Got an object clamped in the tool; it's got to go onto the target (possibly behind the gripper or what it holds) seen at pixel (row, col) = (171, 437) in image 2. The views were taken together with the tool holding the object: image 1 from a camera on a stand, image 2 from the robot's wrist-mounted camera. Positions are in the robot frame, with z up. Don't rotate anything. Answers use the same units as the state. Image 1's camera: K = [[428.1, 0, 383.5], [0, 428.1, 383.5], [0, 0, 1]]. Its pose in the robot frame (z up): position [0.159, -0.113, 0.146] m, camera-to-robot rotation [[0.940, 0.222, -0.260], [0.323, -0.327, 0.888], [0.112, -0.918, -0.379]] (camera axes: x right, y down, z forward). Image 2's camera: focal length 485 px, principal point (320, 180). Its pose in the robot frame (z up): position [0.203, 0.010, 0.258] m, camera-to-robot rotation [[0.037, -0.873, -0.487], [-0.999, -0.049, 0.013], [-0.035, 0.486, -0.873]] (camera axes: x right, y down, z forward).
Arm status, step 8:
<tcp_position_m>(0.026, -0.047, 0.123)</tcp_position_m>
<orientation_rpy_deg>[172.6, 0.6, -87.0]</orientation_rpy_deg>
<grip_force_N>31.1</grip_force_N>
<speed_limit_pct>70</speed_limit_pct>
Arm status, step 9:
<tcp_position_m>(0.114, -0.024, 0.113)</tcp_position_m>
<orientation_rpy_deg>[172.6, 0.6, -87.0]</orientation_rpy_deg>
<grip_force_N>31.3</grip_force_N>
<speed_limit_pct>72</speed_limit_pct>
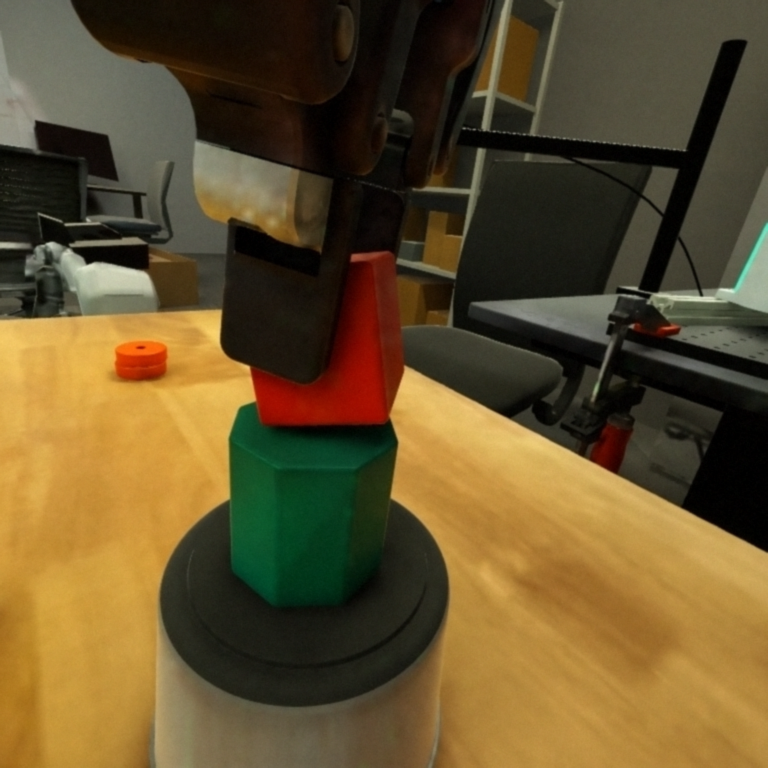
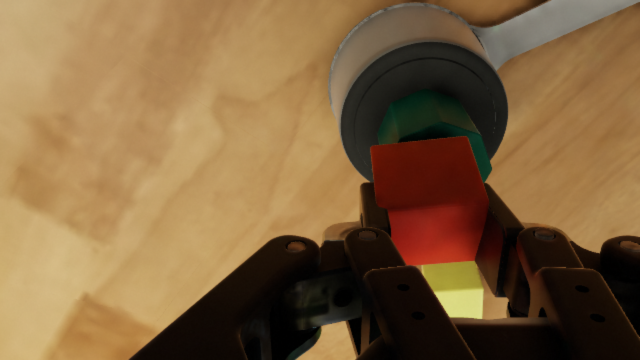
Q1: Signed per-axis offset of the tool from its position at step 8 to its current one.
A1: (0.088, 0.023, -0.010)
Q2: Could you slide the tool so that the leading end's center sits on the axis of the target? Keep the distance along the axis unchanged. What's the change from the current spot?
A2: (-0.002, -0.008, 0.000)
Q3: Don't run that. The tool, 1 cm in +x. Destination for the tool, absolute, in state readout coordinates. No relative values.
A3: (0.124, -0.024, 0.113)
